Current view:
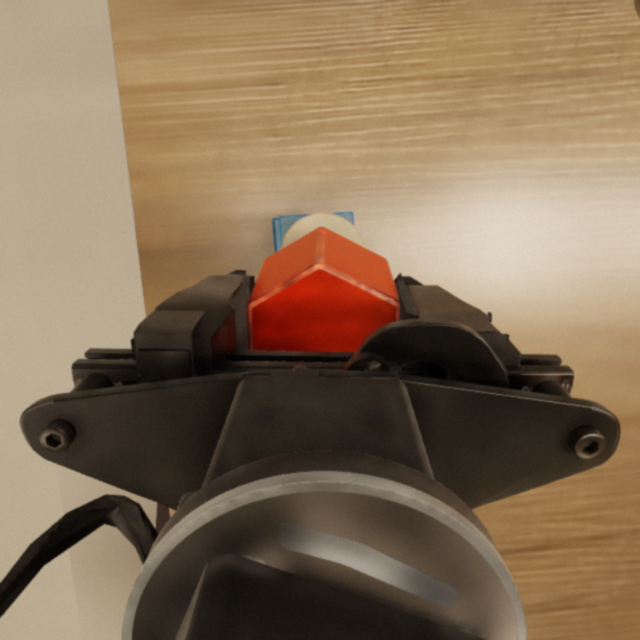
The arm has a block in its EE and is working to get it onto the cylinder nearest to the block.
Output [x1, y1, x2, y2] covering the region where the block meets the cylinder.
[190, 150, 470, 430]
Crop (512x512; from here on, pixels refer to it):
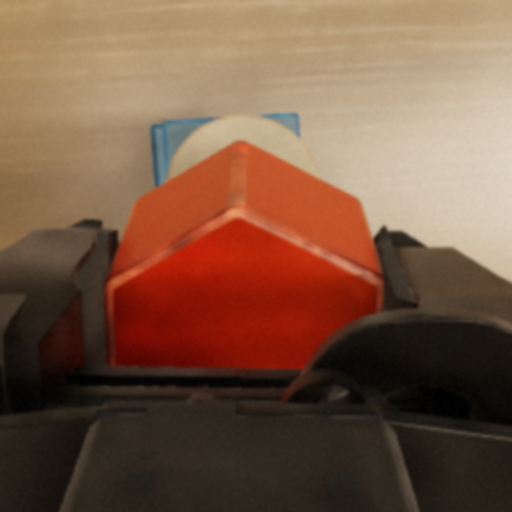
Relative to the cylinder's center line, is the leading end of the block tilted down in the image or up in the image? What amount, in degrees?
up, 13 deg
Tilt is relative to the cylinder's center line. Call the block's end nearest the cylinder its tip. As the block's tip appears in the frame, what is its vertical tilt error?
Tip tilted up
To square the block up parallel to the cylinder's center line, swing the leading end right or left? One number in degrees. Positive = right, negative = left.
-4
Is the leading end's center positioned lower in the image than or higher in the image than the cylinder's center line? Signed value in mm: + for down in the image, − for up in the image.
10
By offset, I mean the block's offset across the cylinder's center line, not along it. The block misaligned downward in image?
Yes
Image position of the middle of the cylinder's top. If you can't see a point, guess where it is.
[242, 195]
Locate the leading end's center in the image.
[246, 260]
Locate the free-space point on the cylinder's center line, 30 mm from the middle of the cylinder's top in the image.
[251, 204]
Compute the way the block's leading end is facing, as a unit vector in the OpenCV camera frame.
[0.03, -0.37, 0.93]
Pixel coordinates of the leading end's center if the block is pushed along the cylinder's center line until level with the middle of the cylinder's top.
[242, 251]
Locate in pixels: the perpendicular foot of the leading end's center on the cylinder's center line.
[247, 199]
